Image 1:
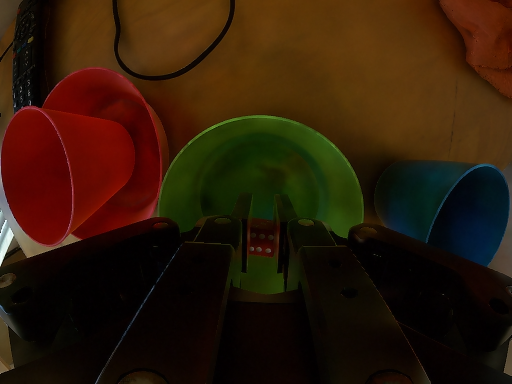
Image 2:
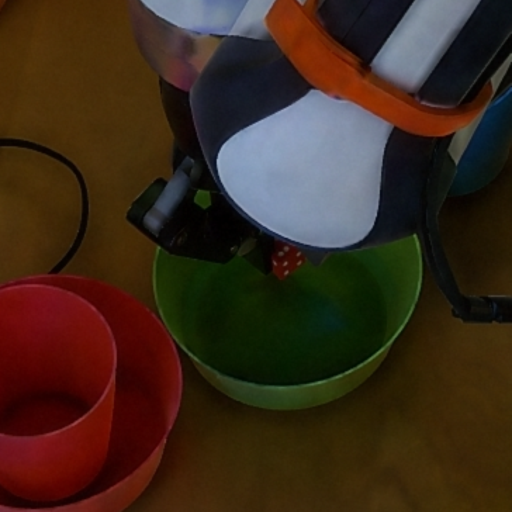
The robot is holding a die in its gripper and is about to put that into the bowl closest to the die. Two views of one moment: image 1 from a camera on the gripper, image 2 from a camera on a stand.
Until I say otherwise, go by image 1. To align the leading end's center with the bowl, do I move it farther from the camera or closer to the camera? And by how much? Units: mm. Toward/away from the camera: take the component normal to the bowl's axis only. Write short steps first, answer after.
Image 1: leading end at (260, 230), bowl at (259, 228)
Image 2: leading end at (284, 261), bowl at (286, 271)
Let g be the gap along the axis, d the offset away from image 1's camera, and s the offset to the right in image 1
s ≈ 0.4 mm
In image 1 it looks 1.4 mm out along the axis: 0.4 g + 0.92 d = 1.4
In image 2 it looks 4.6 mm out along the axis: 0.51 g - 0.66 d + 0.55 s = 4.6
Solving: g = 6.8 mm, d = -1.4 mm
Answer: 1.4 mm farther
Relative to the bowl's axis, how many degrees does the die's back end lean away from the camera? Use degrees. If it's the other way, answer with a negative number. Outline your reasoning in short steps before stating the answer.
Leading end at (260, 230)
10 mm back along its center line: (259, 239)
If it were straight, that would be at (260, 239)
The difference has a component of 0.0 px closer to the camera
At about 1.87 px/mm, that's 0.0 / 1.87 = 0.0 mm
Its back end leans asin(0.0 / 10) = 0° that way
Answer: 0
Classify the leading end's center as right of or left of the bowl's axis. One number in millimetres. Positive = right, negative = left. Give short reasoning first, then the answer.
Leading end at (260, 230), bowl at (259, 228)
Gap along the axis ≈ 6.8 mm
Pushed straight in, it lands at (260, 225)
Its miss has a component of 0.7 px right
Scale that way ≈ 1.84 px/mm
Offset = 0.7 / 1.84 = 0.4 mm
Answer: 0.4
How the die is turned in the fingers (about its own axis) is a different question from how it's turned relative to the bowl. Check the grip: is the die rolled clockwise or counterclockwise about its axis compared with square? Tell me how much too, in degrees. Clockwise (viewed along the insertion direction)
6 deg clockwise
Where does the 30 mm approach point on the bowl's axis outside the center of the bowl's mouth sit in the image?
(258, 255)
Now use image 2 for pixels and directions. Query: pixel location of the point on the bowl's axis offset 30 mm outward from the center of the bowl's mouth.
(282, 236)
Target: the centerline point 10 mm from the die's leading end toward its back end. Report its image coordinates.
(282, 249)
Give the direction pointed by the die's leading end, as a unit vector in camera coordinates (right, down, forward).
[0.14, 0.52, 0.84]
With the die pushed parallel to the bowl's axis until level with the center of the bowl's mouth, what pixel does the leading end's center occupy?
(285, 268)
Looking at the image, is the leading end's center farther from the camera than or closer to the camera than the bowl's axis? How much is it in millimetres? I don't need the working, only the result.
1.3 mm farther
